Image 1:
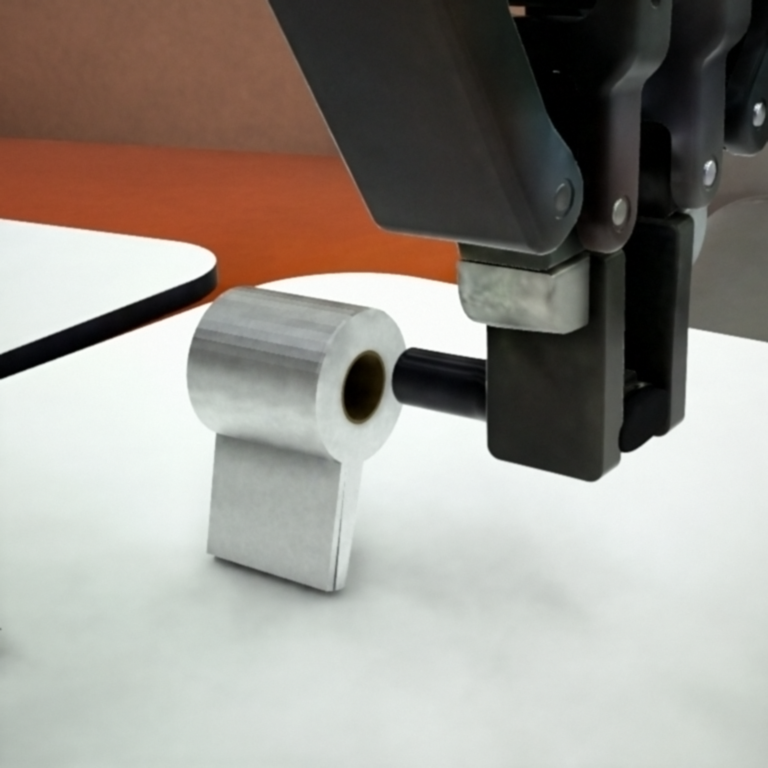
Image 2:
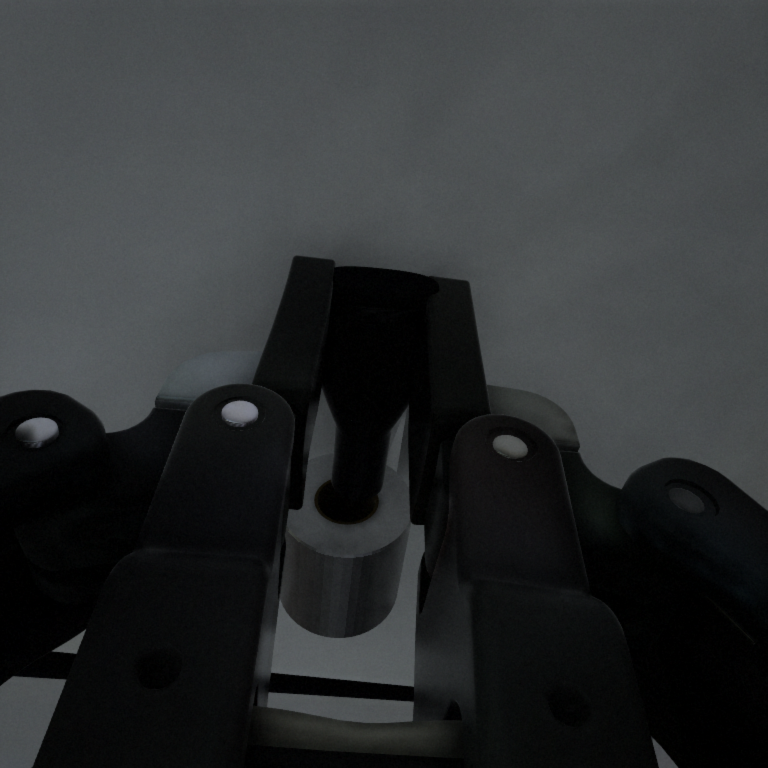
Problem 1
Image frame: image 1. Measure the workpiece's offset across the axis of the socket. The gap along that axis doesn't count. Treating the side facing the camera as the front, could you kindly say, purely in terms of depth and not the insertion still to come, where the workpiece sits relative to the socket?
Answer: In front of it

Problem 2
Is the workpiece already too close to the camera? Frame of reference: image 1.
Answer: Yes

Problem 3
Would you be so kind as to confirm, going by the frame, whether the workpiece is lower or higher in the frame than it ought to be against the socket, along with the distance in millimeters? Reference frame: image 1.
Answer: Higher, 3.8 mm

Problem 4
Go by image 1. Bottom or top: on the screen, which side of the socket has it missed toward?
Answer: top
